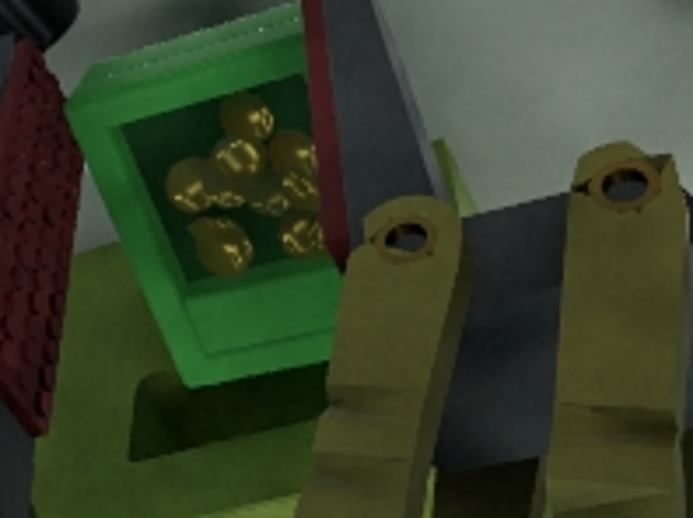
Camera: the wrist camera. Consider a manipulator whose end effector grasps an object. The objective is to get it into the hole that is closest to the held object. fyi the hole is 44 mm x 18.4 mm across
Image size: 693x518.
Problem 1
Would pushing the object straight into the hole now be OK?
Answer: Not yet. Tilt the object's tail end 7 degrees left and 8 degrees towards the camera, pivoting on its leading end. Shift the object 14 mm left. Then slide it straight in.

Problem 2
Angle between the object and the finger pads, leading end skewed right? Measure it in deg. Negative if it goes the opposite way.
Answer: 0

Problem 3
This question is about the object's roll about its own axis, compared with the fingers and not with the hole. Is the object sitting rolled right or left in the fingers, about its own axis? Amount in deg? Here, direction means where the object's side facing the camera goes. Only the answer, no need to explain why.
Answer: 0 degrees

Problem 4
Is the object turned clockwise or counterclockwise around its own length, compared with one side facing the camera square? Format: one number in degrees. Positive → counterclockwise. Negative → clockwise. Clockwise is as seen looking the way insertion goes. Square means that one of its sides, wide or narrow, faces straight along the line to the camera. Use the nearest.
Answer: -15

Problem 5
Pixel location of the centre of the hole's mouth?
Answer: (249, 389)

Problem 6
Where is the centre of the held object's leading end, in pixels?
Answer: (313, 335)

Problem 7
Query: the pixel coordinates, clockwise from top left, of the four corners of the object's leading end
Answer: (198, 331), (439, 278), (446, 340), (186, 393)

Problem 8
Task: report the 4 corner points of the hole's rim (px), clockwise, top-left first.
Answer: (136, 377), (372, 313), (381, 402), (126, 465)

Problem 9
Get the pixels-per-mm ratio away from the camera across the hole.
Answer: 4.4

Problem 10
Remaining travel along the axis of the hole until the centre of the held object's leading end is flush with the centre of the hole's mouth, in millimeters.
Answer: 2 mm

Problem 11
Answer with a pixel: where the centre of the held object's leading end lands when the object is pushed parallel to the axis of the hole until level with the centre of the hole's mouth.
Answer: (319, 345)
